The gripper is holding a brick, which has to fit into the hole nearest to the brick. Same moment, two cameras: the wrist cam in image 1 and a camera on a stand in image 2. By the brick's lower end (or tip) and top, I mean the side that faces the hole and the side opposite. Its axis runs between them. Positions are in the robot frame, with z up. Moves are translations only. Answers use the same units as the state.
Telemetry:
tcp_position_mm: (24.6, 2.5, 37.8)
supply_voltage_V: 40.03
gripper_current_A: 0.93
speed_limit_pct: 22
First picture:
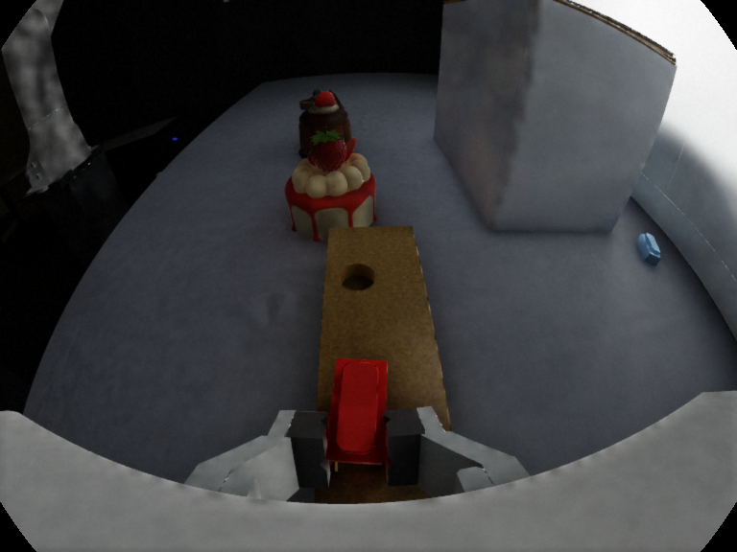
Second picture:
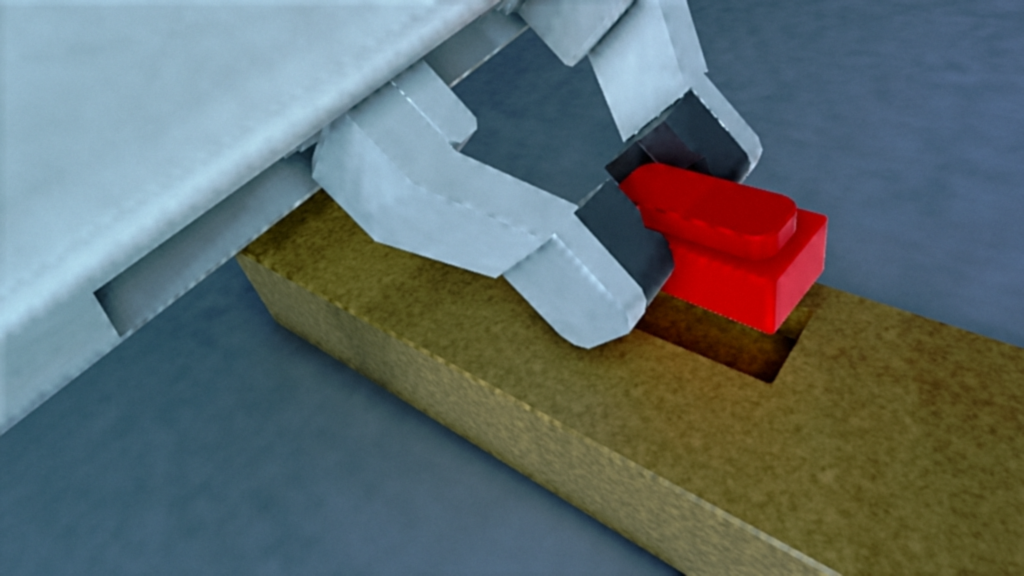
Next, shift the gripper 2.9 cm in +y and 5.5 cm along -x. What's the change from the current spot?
(-55.0, 29.0, 0.0)
